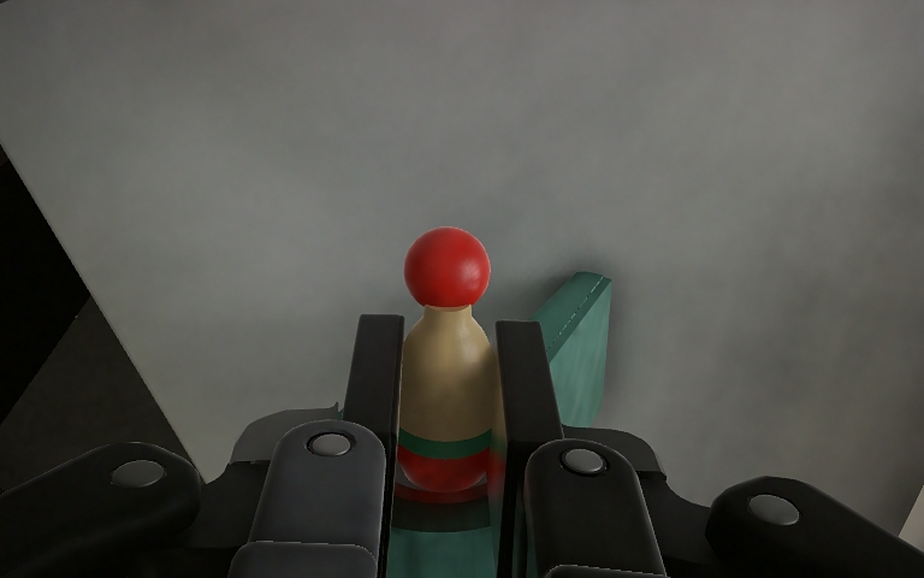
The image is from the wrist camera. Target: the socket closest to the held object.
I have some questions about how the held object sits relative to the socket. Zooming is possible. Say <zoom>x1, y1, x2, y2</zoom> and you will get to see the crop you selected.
<zoom>230, 108, 700, 578</zoom>
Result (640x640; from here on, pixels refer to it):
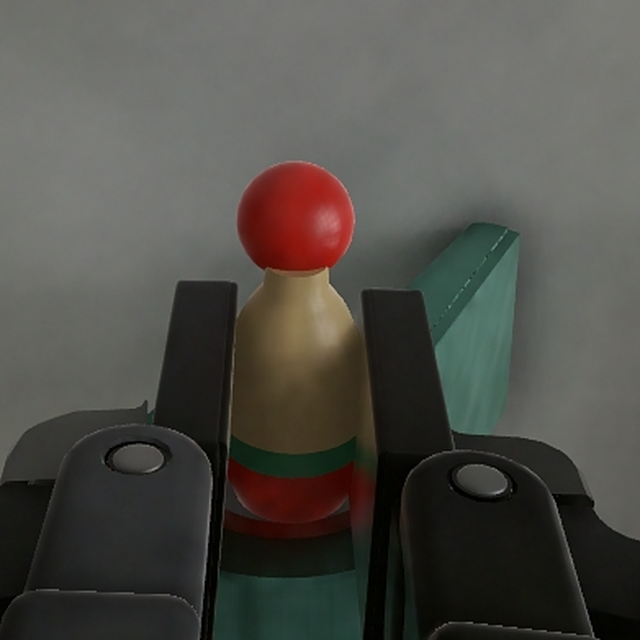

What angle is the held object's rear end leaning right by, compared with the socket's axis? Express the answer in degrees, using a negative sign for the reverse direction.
+1
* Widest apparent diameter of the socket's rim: 191 px
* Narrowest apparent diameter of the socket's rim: 115 px
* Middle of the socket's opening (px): [289, 460]
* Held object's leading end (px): [291, 492]
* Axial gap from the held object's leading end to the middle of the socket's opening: 0 mm
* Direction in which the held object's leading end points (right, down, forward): [-0.03, 0.89, 0.46]
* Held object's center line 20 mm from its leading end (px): [295, 337]
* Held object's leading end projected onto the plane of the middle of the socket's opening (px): [291, 494]
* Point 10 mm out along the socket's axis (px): [288, 388]

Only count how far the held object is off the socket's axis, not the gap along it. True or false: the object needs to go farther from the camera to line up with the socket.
True

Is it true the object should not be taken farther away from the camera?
No
